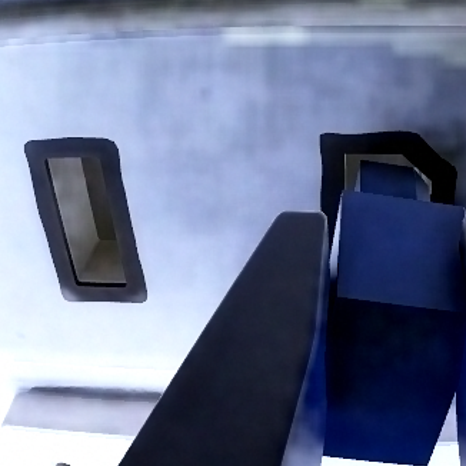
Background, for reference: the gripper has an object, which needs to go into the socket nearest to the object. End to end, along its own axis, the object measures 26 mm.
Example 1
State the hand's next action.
It's lined up and straight, so guide it straight in.
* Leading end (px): [383, 225]
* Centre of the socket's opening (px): [387, 222]
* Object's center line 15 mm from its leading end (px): [384, 311]
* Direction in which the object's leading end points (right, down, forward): [0.02, -0.54, 0.84]
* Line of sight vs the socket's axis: 33.7°
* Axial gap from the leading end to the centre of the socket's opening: 0.0007 m
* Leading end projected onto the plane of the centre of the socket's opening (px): [383, 221]
